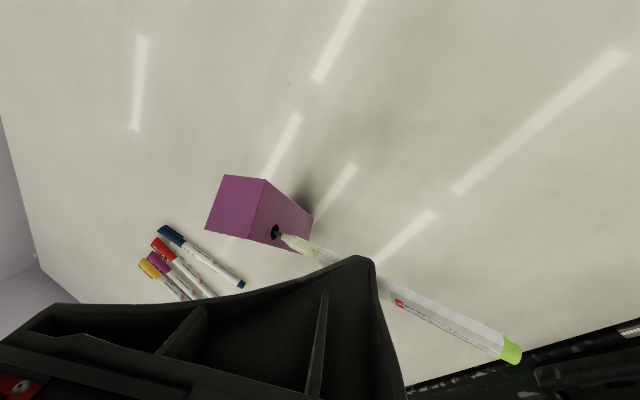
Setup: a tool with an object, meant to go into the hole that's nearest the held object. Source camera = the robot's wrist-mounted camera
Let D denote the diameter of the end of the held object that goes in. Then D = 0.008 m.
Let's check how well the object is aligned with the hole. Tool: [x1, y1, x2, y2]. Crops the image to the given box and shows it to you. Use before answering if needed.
[230, 190, 330, 290]
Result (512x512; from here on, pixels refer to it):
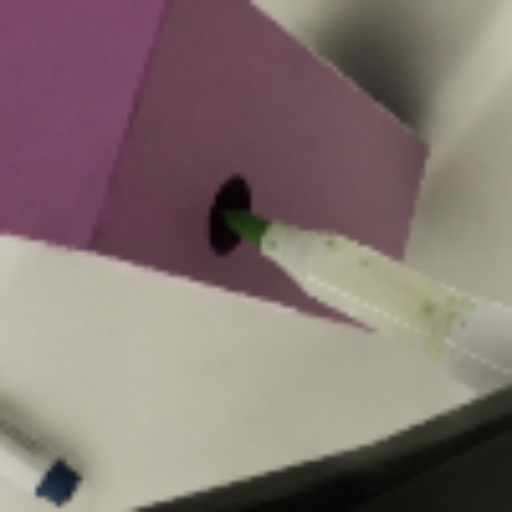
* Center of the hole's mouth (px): (230, 215)
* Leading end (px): (225, 214)
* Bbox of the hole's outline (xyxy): [208, 175, 250, 255]
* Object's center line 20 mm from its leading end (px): (355, 280)
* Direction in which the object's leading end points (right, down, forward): [-0.87, -0.36, 0.35]
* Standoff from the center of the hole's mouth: 0.6 mm
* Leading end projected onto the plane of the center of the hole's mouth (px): (221, 213)
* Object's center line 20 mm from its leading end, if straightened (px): (366, 243)

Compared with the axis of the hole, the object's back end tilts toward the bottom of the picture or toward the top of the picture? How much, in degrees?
13° down

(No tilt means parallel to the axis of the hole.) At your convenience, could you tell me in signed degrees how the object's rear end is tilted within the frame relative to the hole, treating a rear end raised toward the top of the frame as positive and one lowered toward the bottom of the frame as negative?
-13°
